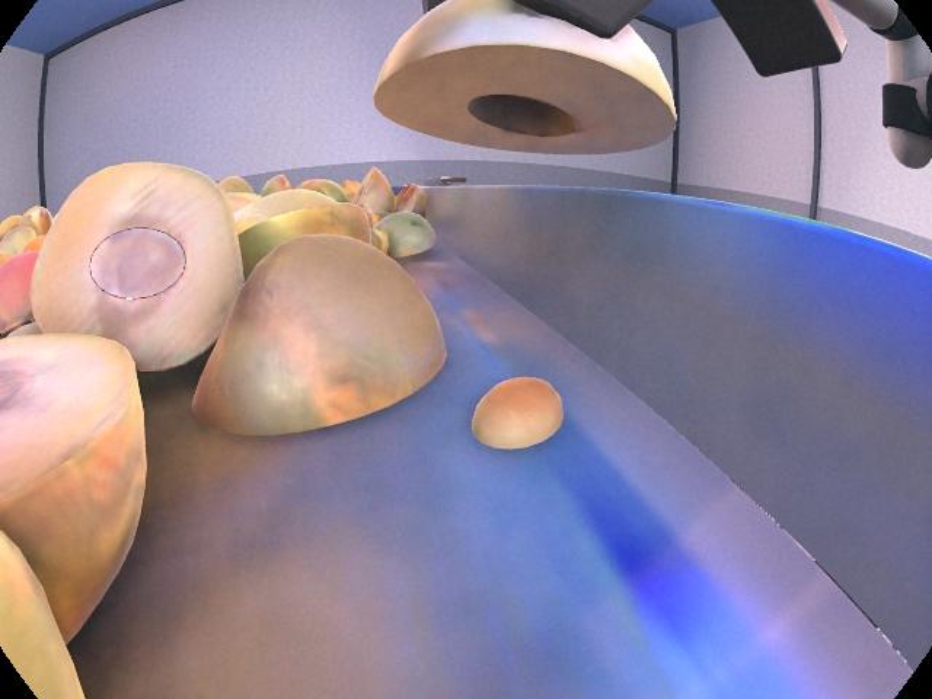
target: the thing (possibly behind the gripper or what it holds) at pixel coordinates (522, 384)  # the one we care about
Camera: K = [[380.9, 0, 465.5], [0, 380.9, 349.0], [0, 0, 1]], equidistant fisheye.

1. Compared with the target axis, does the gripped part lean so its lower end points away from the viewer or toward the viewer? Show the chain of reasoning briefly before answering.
Lower end at (523, 117)
20 mm back along its center line: (529, 32)
If it were straight, that would be at (523, 25)
The difference has a component of 5.9 px away from the viewer
At about 1.87 px/mm, that's 5.9 / 1.87 = 3.2 mm
Its top leans asin(3.2 / 20) = 9° that way, so its lower end points toward the viewer
Final answer: toward

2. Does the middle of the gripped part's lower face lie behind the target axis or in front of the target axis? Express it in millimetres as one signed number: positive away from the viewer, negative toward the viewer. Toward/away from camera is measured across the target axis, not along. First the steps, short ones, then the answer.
Lower end at (523, 117), target at (522, 384)
Gap along the axis ≈ 53.3 mm
Pushed straight on, it lands at (514, 373)
Its miss has a component of 11.0 px away from the viewer
Scale that way ≈ 2.22 px/mm
Offset = 11.0 / 2.22 = 5.0 mm
Final answer: 5.0

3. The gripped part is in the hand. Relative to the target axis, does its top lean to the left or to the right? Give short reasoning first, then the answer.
Lower end at (523, 117)
20 mm back along its center line: (529, 32)
If it were straight, that would be at (523, 25)
The difference has a component of 5.5 px to the right
At about 5.16 px/mm, that's 5.5 / 5.16 = 1.1 mm
Its top leans asin(1.1 / 20) = 3° that way, so its lower end points to the left
Final answer: right

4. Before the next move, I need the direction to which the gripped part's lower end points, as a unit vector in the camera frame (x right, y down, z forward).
[-0.08, 0.96, 0.27]

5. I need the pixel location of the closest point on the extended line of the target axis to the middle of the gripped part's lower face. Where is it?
(534, 113)

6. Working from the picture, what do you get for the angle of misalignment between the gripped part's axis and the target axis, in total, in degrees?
10

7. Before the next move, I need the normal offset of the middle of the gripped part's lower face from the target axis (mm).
5.3
